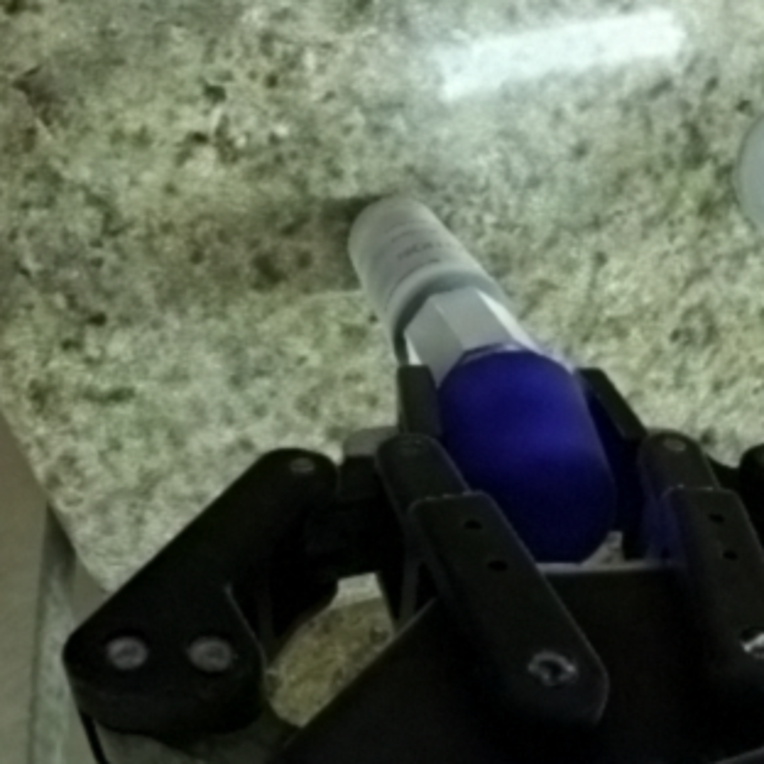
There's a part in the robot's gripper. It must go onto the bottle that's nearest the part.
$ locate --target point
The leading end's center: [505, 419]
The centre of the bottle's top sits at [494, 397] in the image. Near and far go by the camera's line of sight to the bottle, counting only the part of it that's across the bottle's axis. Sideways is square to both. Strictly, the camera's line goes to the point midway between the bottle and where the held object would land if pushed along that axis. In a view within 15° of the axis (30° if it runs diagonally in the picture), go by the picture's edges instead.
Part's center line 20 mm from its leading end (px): [519, 480]
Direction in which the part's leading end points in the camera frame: [0.05, -0.56, 0.83]
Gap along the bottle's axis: 11.9 mm
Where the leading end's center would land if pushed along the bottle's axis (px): [488, 393]
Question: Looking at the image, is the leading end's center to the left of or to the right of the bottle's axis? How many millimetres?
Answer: 0.7 mm left
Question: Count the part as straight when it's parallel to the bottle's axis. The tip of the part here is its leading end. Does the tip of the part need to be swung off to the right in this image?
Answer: No.
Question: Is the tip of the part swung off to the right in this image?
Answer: Yes.
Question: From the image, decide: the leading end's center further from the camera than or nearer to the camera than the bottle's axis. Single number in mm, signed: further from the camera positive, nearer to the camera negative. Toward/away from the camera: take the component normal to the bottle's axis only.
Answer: -1.9
